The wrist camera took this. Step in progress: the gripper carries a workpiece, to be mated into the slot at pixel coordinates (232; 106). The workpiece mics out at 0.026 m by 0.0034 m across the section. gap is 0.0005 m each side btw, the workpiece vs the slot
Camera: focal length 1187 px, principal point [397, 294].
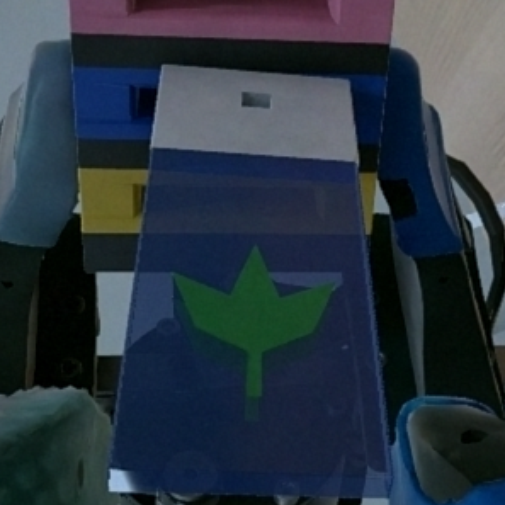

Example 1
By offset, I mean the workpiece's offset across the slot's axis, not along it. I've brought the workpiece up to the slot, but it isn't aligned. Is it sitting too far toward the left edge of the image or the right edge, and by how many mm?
The right edge, 4 mm

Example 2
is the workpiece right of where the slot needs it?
yes

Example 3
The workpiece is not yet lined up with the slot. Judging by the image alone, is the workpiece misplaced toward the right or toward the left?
Toward the right

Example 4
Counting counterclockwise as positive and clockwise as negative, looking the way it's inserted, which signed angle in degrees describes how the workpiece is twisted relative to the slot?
-1.6°

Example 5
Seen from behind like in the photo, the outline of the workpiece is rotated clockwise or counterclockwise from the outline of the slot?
clockwise

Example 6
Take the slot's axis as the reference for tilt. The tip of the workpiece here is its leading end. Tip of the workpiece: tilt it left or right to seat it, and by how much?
Left by 3.1°

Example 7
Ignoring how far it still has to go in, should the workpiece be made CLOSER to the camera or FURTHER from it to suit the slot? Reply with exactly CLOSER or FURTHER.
FURTHER

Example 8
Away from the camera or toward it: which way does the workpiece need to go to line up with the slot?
away

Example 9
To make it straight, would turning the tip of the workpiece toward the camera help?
No

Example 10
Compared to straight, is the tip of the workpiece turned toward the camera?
Yes

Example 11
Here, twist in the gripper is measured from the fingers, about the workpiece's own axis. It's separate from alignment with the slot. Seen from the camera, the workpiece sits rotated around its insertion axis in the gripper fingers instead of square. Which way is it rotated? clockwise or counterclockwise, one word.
clockwise

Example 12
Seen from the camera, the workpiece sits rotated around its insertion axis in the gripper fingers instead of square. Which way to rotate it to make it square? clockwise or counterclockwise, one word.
counterclockwise
